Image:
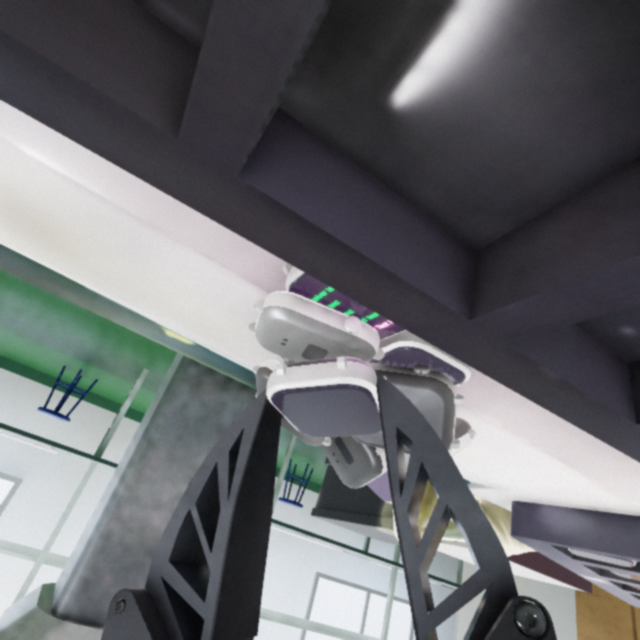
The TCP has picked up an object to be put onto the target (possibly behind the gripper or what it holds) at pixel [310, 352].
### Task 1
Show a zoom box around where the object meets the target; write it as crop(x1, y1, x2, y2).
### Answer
crop(230, 220, 510, 500)
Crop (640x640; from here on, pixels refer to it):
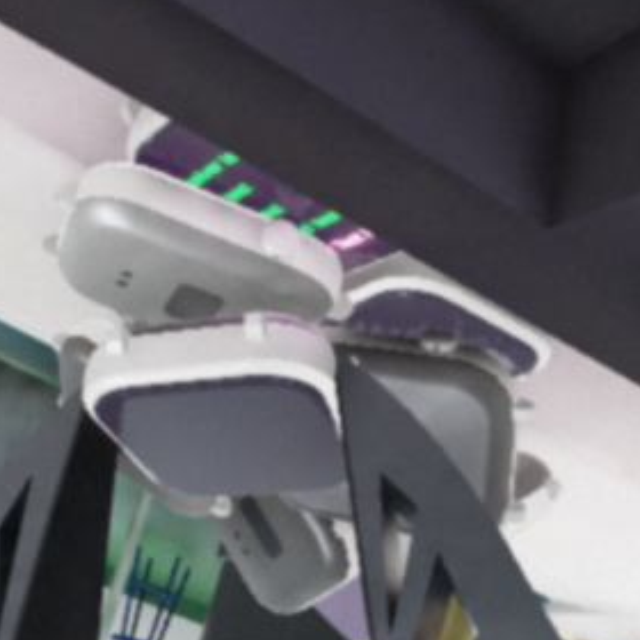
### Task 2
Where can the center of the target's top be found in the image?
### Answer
(183, 303)
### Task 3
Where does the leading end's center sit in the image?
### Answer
(233, 376)
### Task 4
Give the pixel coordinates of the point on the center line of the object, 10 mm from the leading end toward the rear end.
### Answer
(231, 436)
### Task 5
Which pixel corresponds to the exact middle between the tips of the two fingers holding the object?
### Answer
(228, 396)
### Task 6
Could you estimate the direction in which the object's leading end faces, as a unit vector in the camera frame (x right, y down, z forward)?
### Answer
[0.05, -0.81, 0.59]
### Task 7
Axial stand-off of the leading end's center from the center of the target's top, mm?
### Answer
9 mm
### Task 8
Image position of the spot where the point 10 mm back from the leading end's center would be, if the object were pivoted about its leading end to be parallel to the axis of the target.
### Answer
(216, 436)
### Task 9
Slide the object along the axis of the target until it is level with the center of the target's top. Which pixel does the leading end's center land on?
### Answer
(248, 325)
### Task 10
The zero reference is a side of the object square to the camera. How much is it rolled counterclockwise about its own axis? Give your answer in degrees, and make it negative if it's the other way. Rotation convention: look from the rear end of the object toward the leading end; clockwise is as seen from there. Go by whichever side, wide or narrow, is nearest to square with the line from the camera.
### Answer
17
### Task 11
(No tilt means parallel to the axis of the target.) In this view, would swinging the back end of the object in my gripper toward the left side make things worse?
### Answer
No
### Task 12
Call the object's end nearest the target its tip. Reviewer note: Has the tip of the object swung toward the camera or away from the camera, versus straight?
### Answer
The tip has swung 7° away from the camera.
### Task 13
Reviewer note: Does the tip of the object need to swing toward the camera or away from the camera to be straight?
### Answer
The tip needs to swing 7° toward the camera.
